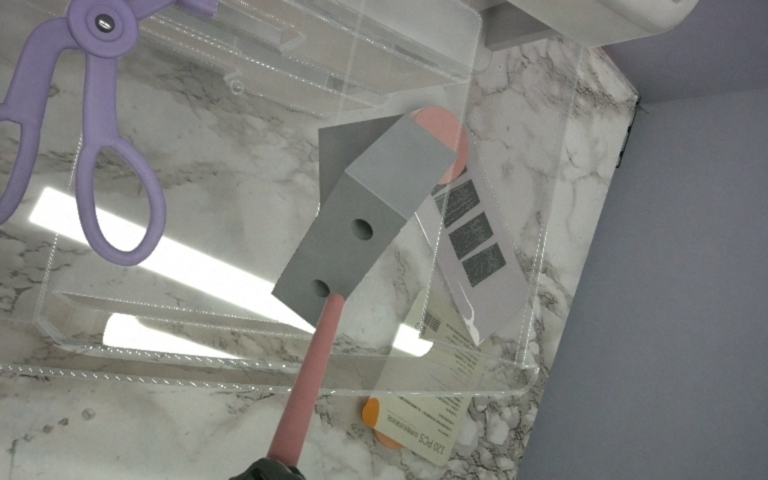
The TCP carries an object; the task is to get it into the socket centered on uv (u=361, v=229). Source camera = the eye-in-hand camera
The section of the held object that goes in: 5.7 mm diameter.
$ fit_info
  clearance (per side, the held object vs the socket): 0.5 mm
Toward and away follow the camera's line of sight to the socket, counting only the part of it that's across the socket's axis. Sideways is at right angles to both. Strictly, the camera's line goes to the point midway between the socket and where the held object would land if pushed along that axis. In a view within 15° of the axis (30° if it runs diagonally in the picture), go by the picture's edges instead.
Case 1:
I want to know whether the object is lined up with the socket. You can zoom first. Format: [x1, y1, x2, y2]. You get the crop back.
[220, 140, 440, 360]
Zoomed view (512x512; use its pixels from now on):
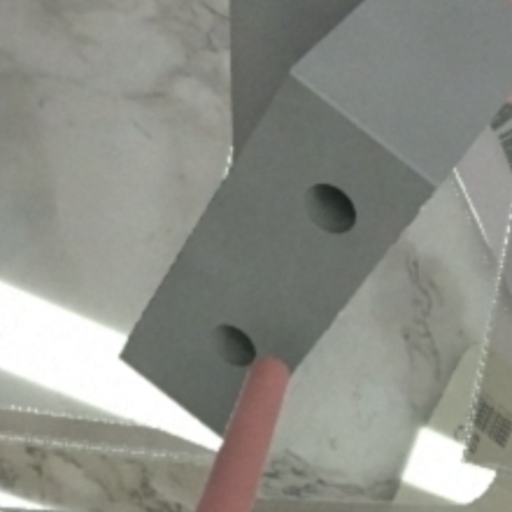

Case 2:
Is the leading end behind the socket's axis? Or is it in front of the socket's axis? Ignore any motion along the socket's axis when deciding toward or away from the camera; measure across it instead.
Behind

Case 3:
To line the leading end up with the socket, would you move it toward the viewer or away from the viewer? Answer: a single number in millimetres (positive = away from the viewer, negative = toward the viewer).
-13.1

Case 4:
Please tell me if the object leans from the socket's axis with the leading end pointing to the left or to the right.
Left

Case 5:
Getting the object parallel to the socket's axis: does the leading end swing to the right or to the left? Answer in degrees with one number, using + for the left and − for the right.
-14.7

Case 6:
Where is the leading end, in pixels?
[271, 367]

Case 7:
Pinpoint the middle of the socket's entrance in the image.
[329, 208]

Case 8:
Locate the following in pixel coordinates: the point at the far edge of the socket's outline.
[316, 225]

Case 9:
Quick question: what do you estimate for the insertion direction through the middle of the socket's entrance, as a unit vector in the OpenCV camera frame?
[0.42, -0.52, 0.75]

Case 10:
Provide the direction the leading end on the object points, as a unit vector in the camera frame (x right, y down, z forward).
[0.18, -0.63, 0.76]

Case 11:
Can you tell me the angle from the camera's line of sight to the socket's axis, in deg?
42.4 degrees

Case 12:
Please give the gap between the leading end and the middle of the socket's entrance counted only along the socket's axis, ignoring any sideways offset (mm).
12.7 mm

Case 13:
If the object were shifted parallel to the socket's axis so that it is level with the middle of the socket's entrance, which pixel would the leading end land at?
[321, 305]
